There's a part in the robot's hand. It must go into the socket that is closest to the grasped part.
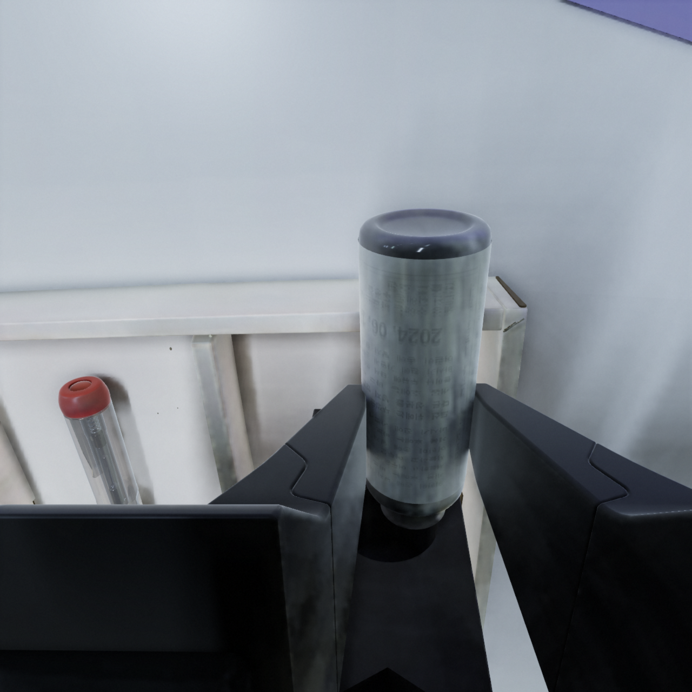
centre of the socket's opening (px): [388, 520]
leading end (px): [412, 503]
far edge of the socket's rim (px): [389, 485]
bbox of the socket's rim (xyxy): [339, 485, 437, 562]
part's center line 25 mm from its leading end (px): [416, 422]
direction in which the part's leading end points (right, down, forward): [0.04, 0.87, 0.49]
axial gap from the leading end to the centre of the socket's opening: 6.8 mm
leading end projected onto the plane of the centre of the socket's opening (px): [412, 523]
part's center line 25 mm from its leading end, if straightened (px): [413, 421]
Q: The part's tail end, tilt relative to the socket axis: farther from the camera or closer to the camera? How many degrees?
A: 1.3° closer
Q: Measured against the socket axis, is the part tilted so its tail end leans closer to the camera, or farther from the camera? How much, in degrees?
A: 1.3° closer
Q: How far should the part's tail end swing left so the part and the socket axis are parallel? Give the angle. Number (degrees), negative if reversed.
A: 1.1
